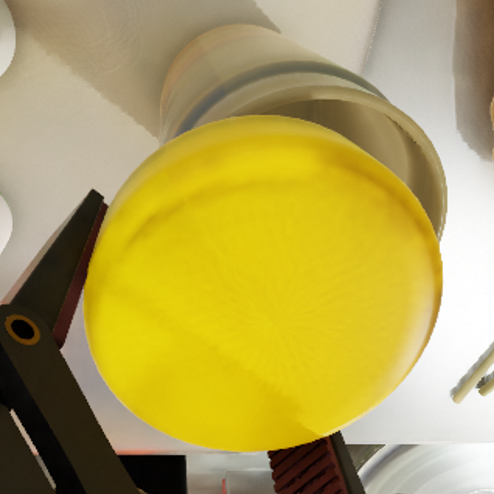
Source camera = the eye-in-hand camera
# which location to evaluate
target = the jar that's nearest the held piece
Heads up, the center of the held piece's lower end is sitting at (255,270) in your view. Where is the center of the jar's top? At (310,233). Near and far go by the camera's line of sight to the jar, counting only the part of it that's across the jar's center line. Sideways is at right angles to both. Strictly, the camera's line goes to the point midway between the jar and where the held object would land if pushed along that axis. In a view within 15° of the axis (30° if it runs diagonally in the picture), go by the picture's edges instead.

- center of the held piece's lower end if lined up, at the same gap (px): (314,240)
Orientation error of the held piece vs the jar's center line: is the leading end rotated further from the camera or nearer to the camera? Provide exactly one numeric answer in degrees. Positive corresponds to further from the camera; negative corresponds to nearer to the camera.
3
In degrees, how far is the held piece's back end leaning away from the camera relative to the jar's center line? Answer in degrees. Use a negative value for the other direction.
-3
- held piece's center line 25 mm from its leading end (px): (270,317)
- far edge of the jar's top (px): (349,334)
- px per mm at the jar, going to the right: 3.3
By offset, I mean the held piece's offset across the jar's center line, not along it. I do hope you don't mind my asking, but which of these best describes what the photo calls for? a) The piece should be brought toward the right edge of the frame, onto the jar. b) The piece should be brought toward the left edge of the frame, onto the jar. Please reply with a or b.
a
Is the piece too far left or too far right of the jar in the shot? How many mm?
Left, 20 mm
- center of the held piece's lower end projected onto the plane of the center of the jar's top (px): (252,262)
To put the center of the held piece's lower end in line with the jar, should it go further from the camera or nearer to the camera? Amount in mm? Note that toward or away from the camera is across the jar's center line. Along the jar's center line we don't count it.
nearer, 1 mm
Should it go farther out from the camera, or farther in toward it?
Farther in toward the camera, 1 mm.
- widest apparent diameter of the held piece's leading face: 312 px
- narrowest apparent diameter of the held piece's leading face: 274 px
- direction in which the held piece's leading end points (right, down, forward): [-0.12, -0.40, 0.91]
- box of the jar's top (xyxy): [166, 87, 447, 346]
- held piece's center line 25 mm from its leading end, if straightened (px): (270,321)
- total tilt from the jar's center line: 3°
